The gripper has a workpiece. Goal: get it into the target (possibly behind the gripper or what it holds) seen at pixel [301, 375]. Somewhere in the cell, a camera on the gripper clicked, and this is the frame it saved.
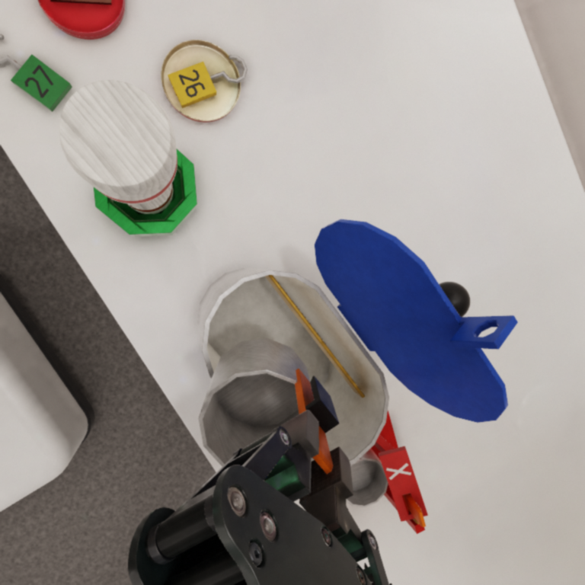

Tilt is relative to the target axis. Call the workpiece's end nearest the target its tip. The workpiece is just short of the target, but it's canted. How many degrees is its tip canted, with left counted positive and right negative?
-11°
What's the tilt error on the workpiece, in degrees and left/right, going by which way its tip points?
11° right
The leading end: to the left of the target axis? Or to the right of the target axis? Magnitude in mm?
29.6 mm left
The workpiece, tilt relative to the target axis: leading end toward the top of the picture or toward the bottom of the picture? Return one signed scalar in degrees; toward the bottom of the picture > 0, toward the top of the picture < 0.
-8
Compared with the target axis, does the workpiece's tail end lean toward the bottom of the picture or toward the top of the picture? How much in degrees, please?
8° down
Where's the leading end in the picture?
(260, 384)
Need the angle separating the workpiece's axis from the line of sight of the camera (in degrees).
26
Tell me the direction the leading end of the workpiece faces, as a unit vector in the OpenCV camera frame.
[-0.06, -0.22, 0.97]
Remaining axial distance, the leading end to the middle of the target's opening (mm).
12.1 mm
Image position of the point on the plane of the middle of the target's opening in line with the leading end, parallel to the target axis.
(257, 378)
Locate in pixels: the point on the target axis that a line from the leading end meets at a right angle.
(307, 380)
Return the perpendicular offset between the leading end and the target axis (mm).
29.6
